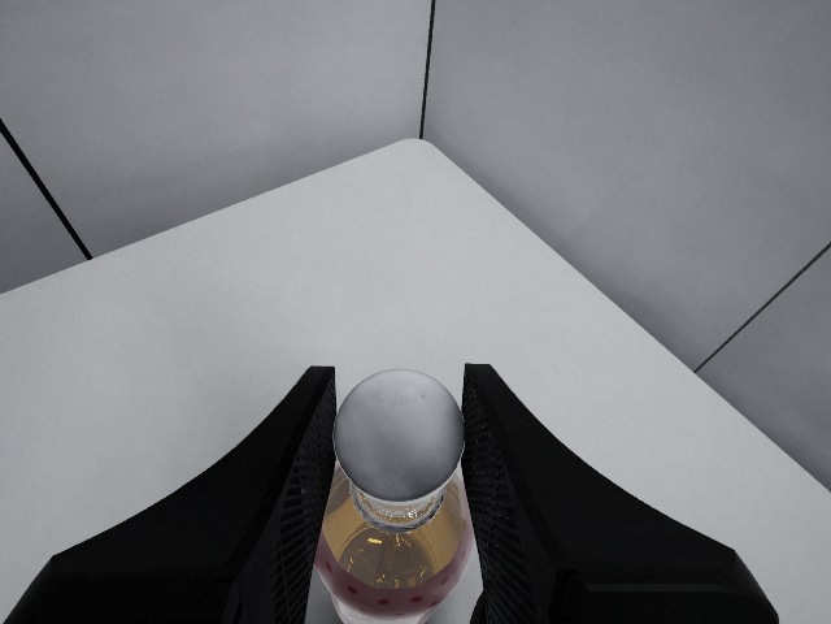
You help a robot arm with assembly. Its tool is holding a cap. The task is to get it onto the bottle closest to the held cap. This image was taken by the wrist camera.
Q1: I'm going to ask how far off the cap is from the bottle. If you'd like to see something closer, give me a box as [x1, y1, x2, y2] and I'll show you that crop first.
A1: [290, 340, 510, 560]
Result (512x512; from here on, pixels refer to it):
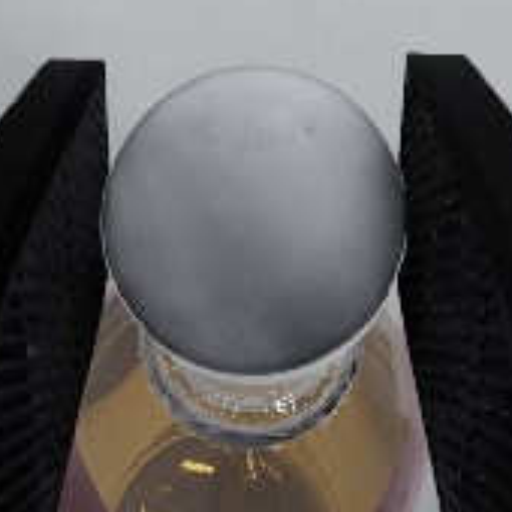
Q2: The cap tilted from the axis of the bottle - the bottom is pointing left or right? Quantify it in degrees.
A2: Right, 3 degrees
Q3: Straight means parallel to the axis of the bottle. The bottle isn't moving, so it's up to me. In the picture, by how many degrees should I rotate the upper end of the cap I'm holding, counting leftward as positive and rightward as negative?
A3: -3°
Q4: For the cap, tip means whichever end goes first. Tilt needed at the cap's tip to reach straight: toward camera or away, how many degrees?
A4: Toward, 11°
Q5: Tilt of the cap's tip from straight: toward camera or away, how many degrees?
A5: Away, 11°
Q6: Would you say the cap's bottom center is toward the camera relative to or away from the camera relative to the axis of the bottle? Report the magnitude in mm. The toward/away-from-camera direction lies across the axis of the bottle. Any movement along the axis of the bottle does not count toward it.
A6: Toward, 3.0 mm
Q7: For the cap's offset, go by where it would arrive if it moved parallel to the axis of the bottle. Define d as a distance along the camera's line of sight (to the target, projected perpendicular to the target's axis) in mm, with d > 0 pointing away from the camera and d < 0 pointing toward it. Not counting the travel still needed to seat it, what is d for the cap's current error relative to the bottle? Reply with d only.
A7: -3.0
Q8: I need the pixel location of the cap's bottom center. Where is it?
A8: (257,233)
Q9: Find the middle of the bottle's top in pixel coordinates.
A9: (257,289)
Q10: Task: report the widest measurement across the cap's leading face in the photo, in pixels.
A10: 288 px
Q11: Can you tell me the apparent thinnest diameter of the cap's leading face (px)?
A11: 280 px
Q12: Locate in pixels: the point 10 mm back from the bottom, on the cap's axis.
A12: (254,214)
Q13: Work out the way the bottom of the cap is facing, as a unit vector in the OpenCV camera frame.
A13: [0.00, 0.42, 0.91]
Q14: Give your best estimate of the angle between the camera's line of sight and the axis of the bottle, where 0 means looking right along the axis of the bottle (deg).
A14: 19 degrees
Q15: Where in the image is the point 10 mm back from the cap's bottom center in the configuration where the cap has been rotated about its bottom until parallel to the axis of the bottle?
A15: (262,195)
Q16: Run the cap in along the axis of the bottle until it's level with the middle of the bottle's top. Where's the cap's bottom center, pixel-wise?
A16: (248,312)
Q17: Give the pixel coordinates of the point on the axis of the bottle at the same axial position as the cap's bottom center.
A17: (268,208)
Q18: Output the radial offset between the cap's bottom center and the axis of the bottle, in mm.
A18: 3.1 mm
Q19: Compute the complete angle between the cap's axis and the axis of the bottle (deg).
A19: 12 degrees
